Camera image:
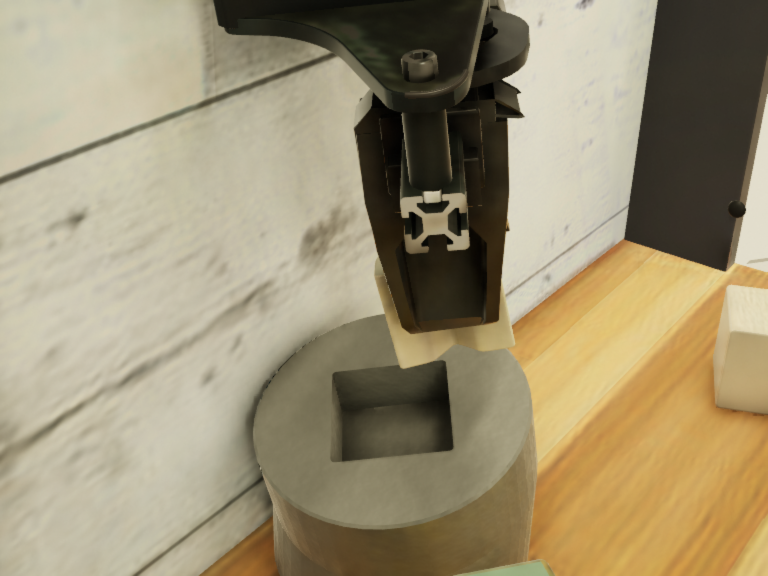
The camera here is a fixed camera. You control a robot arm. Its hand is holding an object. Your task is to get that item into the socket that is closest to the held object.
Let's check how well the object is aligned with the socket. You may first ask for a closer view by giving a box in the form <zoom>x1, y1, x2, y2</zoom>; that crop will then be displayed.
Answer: <zoom>330, 166, 740, 576</zoom>
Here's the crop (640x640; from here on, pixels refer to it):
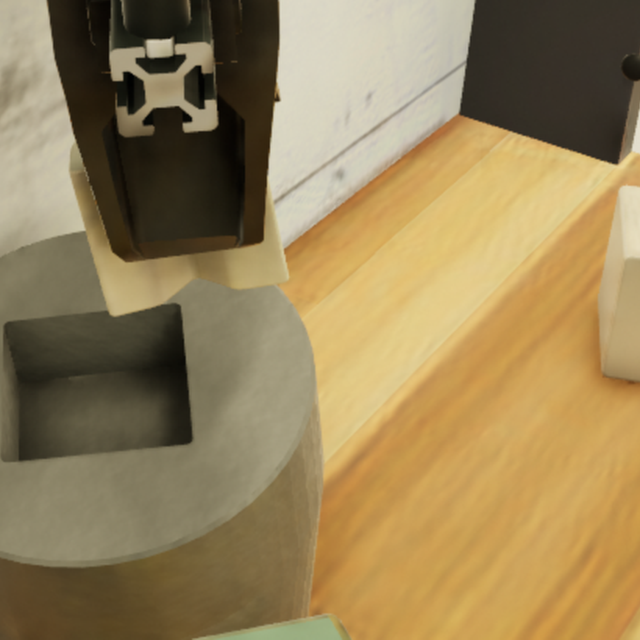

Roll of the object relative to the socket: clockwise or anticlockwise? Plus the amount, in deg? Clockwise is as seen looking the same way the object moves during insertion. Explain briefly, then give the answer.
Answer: Across its leading end, its midline runs from (105, 265) to (279, 230)
Matched to the socket, that would run from (105, 262) to (279, 232)
So it's rolled about 3° anticlockwise
Final answer: Anticlockwise, 3 degrees

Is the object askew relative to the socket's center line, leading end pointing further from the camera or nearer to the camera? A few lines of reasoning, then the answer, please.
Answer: If it were straight, the object would be seen about 45° from end-on
It's seen about 54° from end-on
Its tail end leans 54 - 45 = 9° further from the camera, so its leading end points nearer to the camera
Final answer: Nearer

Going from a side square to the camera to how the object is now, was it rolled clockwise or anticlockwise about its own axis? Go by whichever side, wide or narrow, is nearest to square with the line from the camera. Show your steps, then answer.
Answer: Across its leading end, its midline runs from (105, 265) to (279, 230)
Square to the camera, that would run from (105, 268) to (278, 226)
So it's rolled about 4° clockwise
Final answer: Clockwise

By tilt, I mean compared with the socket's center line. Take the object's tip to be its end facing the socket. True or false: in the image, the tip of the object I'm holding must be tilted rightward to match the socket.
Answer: False

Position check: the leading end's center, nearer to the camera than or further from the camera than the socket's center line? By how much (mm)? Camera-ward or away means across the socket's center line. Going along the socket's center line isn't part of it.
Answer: Nearer, 2.7 mm

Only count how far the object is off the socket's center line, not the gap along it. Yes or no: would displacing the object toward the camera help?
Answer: No

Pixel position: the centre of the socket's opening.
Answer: (94, 380)

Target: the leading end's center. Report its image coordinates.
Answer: (192, 247)

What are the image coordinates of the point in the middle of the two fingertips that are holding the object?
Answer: (196, 163)

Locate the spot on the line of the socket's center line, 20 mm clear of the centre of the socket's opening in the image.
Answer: (74, 289)

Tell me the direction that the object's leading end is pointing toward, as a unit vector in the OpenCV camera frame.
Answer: [0.23, 0.80, 0.55]

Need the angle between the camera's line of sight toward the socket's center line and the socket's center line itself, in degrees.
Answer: 42 degrees

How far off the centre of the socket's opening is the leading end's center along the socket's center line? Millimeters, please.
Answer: 26.6 mm

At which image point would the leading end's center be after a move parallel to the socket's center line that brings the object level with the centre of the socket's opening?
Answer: (211, 372)

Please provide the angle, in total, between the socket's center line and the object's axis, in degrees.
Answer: 9 degrees
